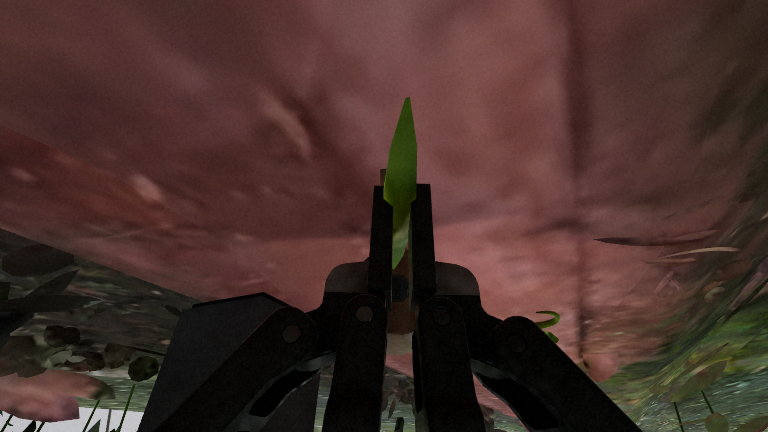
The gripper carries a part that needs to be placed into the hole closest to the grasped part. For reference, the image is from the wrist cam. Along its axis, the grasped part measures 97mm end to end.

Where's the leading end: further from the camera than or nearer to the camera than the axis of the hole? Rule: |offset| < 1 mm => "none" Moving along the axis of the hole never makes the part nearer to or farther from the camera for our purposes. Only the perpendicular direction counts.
Further

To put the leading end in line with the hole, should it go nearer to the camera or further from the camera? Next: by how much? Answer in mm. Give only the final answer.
Nearer, 8 mm

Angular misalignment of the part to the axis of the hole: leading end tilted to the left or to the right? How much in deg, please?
Left, 1°

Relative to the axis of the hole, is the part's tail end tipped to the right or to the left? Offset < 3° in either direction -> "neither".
neither

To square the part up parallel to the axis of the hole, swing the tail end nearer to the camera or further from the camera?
Further

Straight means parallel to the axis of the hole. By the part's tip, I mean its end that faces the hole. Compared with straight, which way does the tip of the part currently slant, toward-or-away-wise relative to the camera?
Away from the camera

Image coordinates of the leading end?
(393, 268)

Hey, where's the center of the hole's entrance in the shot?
(396, 287)

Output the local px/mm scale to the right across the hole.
2.1

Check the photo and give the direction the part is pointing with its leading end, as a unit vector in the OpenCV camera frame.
[-0.01, 0.54, 0.84]

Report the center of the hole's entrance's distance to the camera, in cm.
16.1 cm

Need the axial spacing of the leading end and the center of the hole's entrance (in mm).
4 mm

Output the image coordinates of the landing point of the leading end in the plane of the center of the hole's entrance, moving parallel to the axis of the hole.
(393, 271)

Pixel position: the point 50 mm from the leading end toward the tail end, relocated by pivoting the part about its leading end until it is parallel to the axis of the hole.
(395, 207)
